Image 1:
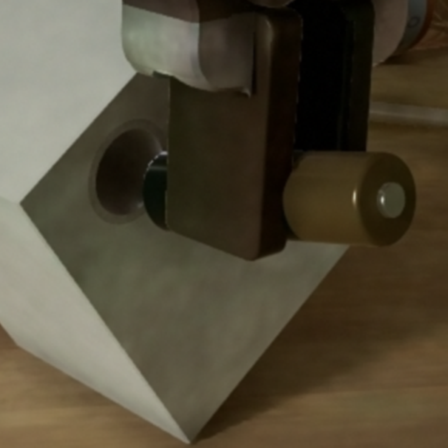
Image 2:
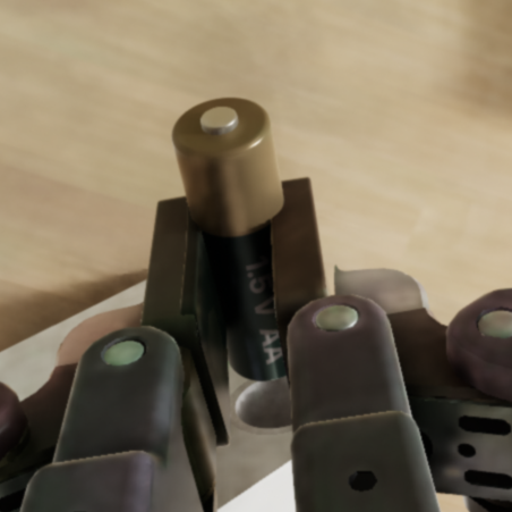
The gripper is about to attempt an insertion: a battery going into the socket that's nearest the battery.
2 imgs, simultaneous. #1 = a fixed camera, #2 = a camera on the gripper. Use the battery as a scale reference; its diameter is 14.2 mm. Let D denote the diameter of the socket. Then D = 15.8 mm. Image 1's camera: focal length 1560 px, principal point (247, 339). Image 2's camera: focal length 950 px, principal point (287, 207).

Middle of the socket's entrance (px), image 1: (129, 172)
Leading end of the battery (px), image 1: (169, 190)
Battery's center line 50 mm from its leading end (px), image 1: (392, 200)
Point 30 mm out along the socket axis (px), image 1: (253, 227)
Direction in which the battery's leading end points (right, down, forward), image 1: [-0.70, -0.10, 0.71]
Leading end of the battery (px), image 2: (268, 353)
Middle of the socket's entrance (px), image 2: (279, 400)
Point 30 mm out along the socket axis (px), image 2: (247, 250)
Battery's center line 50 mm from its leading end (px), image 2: (219, 118)
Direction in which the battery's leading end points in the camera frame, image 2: [0.12, 0.75, 0.65]
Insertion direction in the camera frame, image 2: [0.17, 0.90, 0.40]
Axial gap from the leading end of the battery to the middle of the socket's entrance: 9.9 mm
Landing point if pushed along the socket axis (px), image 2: (278, 399)
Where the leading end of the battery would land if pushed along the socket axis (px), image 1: (130, 173)

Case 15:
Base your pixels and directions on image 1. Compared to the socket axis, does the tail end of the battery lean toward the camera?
Yes

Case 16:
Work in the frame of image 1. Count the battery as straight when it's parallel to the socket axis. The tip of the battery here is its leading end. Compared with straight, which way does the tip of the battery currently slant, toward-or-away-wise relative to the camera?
Away from the camera

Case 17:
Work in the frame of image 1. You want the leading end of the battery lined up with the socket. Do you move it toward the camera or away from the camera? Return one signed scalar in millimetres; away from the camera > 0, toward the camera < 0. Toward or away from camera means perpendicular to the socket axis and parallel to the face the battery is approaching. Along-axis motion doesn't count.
-0.3

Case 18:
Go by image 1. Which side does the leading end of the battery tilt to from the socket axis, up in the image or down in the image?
Down

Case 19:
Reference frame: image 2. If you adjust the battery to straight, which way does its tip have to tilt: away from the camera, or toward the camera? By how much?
Toward the camera, 17 degrees
